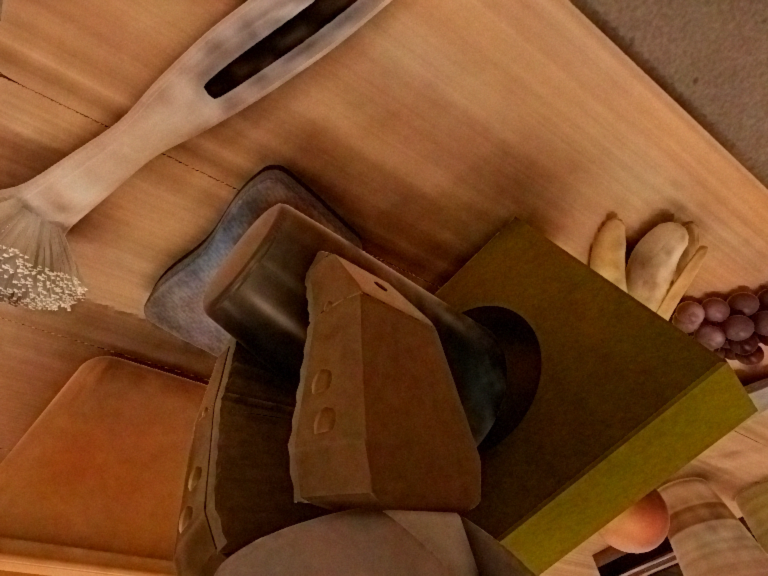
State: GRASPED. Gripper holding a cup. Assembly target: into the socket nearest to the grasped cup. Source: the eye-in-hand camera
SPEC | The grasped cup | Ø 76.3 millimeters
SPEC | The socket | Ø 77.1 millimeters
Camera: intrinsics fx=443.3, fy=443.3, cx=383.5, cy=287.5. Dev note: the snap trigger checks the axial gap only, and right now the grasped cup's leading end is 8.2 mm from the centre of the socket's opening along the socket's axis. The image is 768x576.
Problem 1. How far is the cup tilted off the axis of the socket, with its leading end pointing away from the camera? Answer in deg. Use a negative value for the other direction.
-5

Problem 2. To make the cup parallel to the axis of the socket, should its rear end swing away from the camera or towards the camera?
towards

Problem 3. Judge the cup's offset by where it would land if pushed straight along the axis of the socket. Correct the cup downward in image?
No
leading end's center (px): (437, 394)
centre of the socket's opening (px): (465, 375)
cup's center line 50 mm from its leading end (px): (357, 338)
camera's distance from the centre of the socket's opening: 21.5 cm
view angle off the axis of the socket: 45°
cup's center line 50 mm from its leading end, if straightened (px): (360, 342)
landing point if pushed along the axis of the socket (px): (448, 401)
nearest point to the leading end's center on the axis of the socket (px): (455, 367)
